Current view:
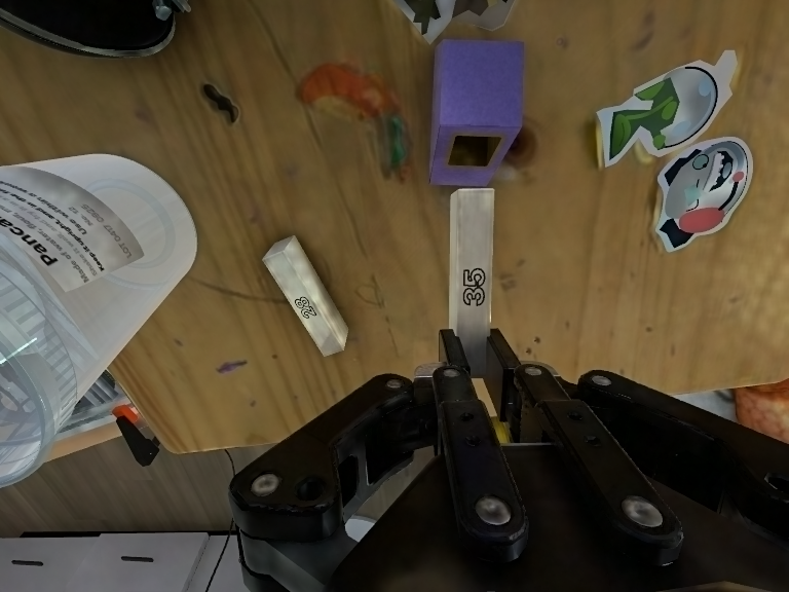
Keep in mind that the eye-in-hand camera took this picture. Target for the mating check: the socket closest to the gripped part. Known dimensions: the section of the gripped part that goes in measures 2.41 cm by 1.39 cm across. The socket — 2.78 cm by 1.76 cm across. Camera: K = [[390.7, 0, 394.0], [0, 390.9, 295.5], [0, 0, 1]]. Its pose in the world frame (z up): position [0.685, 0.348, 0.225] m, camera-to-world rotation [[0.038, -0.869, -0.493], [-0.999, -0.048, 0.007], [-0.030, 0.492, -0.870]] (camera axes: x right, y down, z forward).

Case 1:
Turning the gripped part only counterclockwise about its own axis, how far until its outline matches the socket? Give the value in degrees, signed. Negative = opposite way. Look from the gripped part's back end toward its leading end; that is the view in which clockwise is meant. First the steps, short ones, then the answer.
Across its leading end, its midline runs from (453, 191) to (488, 191)
Matched to the socket, that would run from (453, 191) to (488, 191)
So it's rolled about 0°
=> 0
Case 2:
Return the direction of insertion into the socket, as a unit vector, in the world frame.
[0.83, 0.00, -0.55]
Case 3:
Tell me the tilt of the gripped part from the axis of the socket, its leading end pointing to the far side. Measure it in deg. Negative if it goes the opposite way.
-14
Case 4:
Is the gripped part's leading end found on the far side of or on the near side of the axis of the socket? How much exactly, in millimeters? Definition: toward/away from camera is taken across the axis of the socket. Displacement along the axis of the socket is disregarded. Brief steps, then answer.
Leading end at (471, 191), socket at (472, 152)
Gap along the axis ≈ 18.1 mm
Pushed straight in, it lands at (472, 147)
Its miss has a component of 4.3 px to the near side
Scale that way ≈ 1.08 px/mm
Offset = 4.3 / 1.08 = 4.0 mm
=> Near side, 4.0 mm
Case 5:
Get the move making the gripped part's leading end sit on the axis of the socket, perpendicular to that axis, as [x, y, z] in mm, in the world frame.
[-2.2, -0.8, -3.3]
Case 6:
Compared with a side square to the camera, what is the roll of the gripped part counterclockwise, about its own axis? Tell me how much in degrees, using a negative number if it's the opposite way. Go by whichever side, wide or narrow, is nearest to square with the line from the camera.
-9
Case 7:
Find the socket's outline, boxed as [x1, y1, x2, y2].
[447, 135, 502, 166]
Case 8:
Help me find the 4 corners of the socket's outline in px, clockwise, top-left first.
(455, 135), (502, 137), (486, 166), (447, 165)
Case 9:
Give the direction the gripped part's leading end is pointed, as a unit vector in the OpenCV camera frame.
[-0.01, -0.99, -0.17]
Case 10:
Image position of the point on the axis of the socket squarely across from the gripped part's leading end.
(471, 194)
